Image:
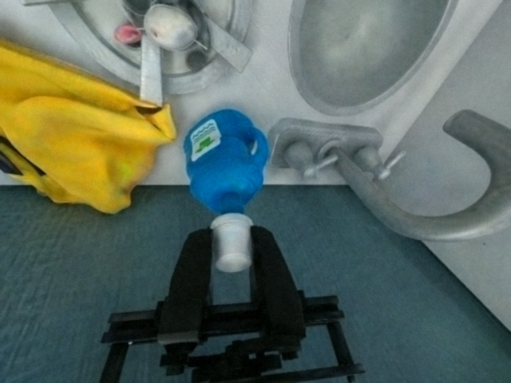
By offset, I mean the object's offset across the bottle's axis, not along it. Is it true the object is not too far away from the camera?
Yes

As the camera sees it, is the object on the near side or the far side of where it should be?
the near side

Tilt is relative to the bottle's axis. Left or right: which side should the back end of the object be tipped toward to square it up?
Right

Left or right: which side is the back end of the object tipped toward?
Left

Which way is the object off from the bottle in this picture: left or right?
left

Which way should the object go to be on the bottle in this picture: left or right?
right

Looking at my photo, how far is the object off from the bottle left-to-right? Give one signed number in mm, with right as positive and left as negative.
-1.8 mm
